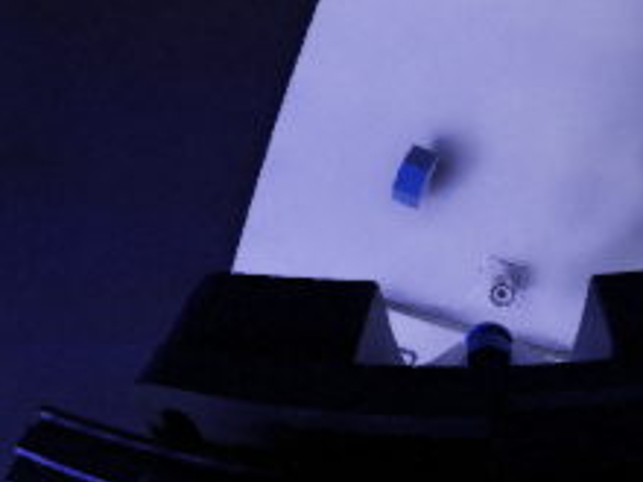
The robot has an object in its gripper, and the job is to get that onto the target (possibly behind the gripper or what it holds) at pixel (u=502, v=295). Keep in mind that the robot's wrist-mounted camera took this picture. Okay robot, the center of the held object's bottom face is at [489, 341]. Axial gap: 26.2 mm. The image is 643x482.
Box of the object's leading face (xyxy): [464, 321, 513, 361]
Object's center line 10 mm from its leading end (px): [489, 358]
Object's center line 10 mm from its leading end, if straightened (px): [489, 353]
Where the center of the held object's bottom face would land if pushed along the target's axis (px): [488, 316]
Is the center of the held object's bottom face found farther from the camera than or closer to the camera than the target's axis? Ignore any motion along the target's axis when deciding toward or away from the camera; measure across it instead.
Farther
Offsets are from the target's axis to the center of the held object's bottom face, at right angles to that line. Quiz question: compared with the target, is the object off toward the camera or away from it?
Away from it
